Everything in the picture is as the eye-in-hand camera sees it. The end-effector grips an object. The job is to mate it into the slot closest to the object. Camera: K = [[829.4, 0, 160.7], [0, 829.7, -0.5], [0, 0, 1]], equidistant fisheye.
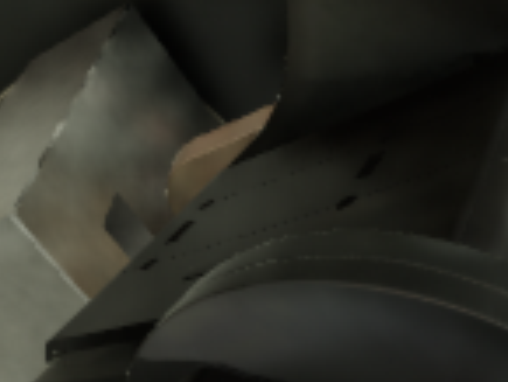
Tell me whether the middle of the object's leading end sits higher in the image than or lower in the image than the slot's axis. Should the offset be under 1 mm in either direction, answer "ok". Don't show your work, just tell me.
Higher

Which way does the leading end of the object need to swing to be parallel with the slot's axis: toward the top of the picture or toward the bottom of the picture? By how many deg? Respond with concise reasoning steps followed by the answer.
Leading end at (178, 205)
10 mm back along its center line: (221, 185)
If it were straight, that would be at (221, 185)
The difference has a component of 0.1 px toward the bottom of the picture
At about 5.25 px/mm, that's 0.1 / 5.25 = 0.0 mm
Its back end leans asin(0.0 / 10) = 0° that way
=> 0°

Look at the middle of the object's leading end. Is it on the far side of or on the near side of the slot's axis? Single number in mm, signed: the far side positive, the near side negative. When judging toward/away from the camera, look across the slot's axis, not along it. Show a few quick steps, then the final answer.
Leading end at (178, 205), slot at (145, 251)
Gap along the axis ≈ 4.9 mm
Pushed straight in, it lands at (158, 214)
Its miss has a component of 27.0 px to the far side
Scale that way ≈ 2.54 px/mm
Offset = 27.0 / 2.54 = 10.6 mm
=> 10.6

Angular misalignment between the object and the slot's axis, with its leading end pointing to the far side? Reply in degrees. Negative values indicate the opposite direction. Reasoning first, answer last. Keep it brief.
If it were straight, the object would be seen about 63° from end-on
It's seen about 63° from end-on
Its back end leans 63 - 63 = 0°
=> 0

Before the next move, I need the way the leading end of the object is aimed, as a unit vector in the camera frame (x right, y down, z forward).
[-0.80, 0.47, 0.37]
